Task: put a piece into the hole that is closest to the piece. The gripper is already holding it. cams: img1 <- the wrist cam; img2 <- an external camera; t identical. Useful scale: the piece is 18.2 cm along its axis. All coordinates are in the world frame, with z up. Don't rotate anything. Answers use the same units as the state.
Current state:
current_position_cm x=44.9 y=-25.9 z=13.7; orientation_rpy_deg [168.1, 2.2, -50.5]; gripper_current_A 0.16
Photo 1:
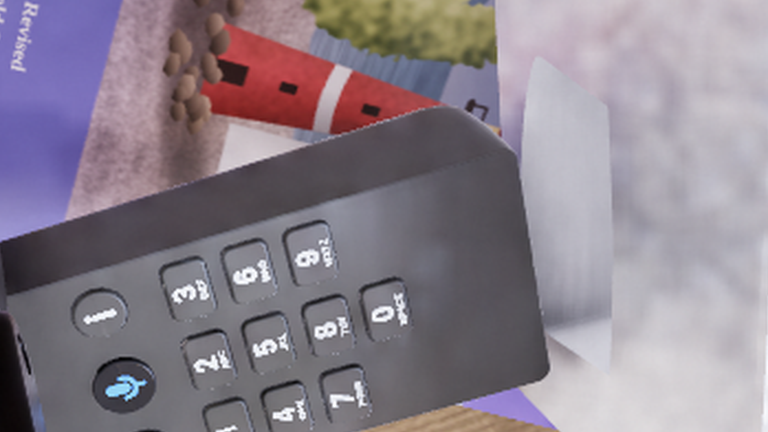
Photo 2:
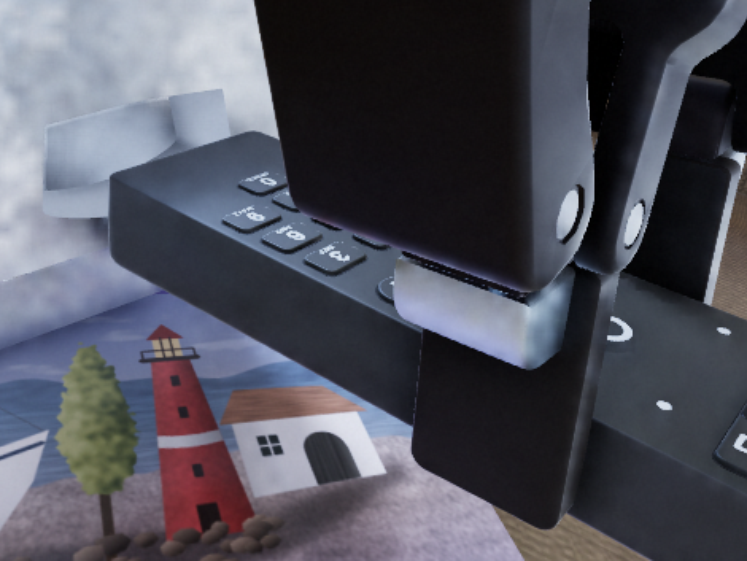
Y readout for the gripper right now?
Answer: -25.9
